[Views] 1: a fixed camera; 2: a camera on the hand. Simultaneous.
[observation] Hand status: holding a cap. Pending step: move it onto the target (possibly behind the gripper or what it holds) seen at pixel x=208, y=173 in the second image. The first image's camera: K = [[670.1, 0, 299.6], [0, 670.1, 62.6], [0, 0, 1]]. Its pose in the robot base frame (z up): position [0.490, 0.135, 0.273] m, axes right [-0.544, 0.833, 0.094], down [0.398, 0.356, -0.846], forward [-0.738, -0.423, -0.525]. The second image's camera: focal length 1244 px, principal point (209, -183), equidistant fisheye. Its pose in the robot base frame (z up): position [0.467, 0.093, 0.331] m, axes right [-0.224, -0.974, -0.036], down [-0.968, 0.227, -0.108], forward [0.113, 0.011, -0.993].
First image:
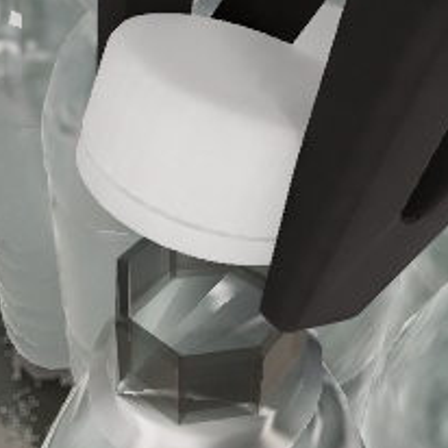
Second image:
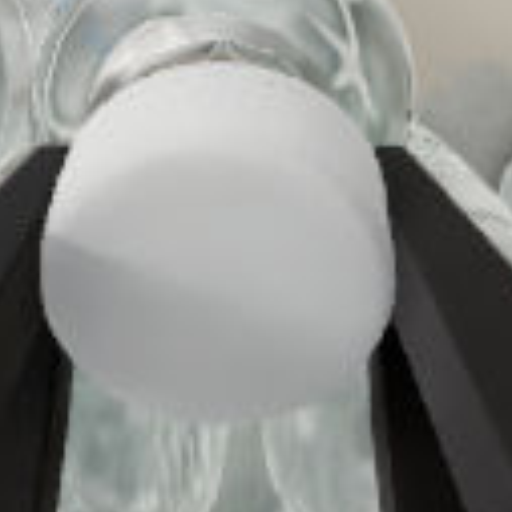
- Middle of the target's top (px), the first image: (211, 279)
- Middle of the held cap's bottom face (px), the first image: (208, 180)
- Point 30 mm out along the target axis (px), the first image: (219, 64)
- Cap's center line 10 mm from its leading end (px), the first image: (237, 100)
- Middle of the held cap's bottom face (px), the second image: (222, 206)
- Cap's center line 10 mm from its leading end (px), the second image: (217, 269)
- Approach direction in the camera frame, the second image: [0.04, 0.11, 0.99]
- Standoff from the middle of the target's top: 14 mm
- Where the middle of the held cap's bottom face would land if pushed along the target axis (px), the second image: (226, 178)
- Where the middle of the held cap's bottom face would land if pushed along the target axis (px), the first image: (206, 268)
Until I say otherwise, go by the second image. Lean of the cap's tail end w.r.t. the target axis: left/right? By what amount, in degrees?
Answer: 1° left
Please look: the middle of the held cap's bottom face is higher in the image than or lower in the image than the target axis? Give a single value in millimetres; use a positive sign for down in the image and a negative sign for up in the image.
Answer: 0
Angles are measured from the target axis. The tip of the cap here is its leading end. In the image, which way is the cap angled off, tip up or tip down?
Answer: Tip up
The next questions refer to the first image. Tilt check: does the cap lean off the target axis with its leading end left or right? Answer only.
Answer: Left
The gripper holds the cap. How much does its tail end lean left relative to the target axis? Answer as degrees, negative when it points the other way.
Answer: -16
